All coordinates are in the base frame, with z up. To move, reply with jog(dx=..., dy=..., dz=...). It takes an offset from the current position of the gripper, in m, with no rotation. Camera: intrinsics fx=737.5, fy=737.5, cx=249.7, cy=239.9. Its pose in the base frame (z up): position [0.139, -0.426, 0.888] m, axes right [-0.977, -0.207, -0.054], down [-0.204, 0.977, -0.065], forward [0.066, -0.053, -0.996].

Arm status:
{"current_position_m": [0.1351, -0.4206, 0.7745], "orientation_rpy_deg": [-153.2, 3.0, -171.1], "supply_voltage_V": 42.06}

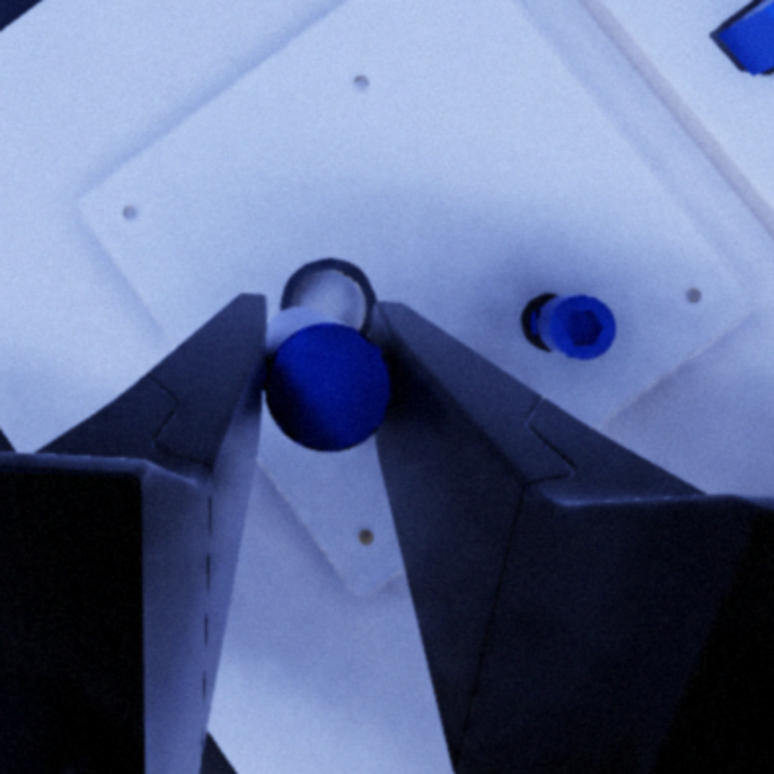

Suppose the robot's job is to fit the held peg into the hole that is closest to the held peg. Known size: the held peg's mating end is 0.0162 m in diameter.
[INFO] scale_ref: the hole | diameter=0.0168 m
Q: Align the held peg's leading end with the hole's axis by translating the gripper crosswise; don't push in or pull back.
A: jog(dx=-0.0049, dy=-0.0084, dz=0.0000)
